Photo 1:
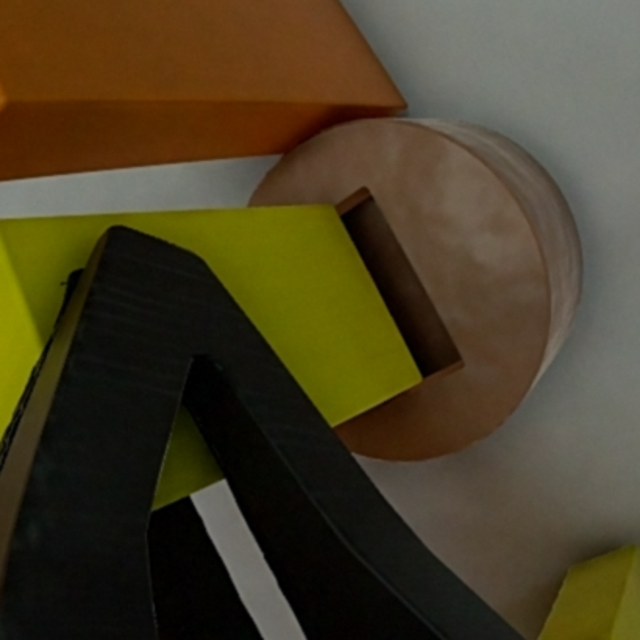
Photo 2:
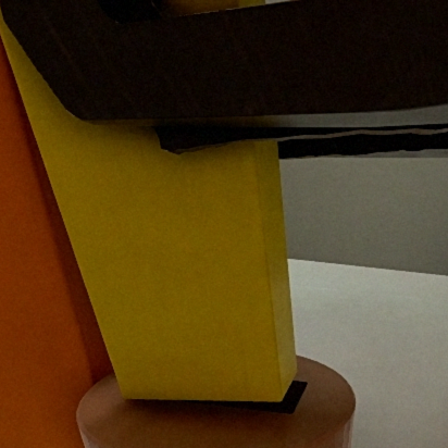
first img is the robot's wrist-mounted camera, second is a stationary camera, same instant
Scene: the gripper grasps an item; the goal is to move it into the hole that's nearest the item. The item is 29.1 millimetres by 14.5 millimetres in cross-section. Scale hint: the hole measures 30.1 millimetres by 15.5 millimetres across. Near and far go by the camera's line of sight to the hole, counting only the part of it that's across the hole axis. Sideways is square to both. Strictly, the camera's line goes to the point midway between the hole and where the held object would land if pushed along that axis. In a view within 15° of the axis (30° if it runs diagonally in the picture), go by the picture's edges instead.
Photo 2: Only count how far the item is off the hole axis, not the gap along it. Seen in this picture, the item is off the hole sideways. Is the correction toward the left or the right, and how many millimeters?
Toward the right, 2.4 mm
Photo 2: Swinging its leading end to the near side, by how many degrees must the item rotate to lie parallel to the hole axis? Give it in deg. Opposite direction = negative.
-2
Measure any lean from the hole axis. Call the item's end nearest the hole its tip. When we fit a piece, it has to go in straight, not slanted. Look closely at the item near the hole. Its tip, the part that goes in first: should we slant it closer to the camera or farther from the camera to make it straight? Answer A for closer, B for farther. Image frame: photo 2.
B
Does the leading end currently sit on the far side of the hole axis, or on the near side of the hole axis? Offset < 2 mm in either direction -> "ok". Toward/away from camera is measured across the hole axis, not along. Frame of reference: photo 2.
Near side
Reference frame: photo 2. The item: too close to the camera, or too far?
Too close
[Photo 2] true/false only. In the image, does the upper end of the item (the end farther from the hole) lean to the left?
true
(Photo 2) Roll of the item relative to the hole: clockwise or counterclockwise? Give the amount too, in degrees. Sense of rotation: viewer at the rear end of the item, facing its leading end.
Counterclockwise, 1°
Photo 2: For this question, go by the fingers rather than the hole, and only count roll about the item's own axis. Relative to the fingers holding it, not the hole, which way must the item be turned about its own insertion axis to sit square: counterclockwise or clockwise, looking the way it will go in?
Counterclockwise
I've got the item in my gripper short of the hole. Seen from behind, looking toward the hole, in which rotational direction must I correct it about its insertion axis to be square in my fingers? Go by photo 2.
Counter-clockwise
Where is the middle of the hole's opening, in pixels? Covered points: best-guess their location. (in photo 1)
(375, 298)
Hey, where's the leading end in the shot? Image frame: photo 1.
(342, 312)
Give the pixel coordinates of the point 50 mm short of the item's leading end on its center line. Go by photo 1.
(83, 378)
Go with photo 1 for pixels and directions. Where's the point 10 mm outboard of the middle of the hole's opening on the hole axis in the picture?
(345, 313)
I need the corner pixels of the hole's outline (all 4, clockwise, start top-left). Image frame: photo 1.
(290, 235), (365, 184), (466, 366), (382, 406)
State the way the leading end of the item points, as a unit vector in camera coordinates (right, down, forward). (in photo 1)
[0.64, -0.07, 0.76]
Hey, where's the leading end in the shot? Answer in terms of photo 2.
(216, 385)
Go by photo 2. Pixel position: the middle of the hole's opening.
(229, 388)
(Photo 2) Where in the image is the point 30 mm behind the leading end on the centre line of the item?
(181, 208)
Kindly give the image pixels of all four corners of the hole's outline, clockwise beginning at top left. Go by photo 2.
(137, 396), (177, 367), (308, 382), (292, 414)
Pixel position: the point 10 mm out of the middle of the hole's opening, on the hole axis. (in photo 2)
(226, 342)
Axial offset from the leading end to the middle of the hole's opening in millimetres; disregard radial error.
2.7 mm
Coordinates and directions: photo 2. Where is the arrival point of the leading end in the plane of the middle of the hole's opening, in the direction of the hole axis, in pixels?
(218, 397)
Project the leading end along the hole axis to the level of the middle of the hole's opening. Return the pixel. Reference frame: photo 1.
(350, 308)
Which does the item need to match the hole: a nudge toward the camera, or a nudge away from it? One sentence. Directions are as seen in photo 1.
It needs a nudge toward the camera.
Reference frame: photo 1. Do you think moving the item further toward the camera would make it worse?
No
